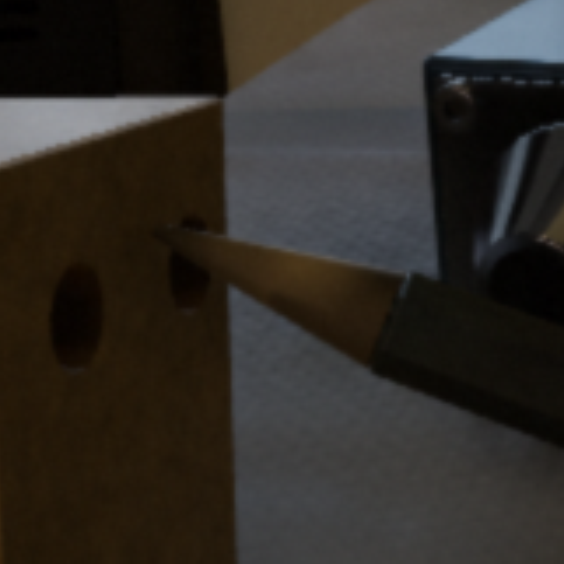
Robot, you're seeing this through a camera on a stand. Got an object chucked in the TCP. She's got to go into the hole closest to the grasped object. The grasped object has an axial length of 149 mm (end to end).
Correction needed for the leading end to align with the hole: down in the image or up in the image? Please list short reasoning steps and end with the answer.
Leading end at [153, 229], hole at [77, 317]
Gap along the axis ≈ 4.6 mm
Pushed straight in, it lands at [92, 227]
Its miss has a component of 91.4 px up in the image
Scale that way ≈ 14.46 px/mm
Offset = 91.4 / 14.46 = 6.3 mm
Answer: down
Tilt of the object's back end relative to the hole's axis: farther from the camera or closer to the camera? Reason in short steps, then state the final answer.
If it were straight, the object would be seen about 65° from end-on
It's seen about 82° from end-on
Its back end leans 82 - 65 = 17° farther from the camera, so its leading end points closer to the camera
Answer: farther
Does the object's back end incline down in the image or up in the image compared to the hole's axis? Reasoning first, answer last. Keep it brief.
Leading end at [153, 229]
20 mm back along its center line: [446, 341]
If it were straight, that would be at [456, 243]
The difference has a component of 98.3 px down in the image
At about 15.91 px/mm, that's 98.3 / 15.91 = 6.2 mm
Its back end leans asin(6.2 / 20) = 18° that way, so its leading end points up in the image
Answer: down
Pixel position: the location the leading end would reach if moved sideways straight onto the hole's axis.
[139, 322]
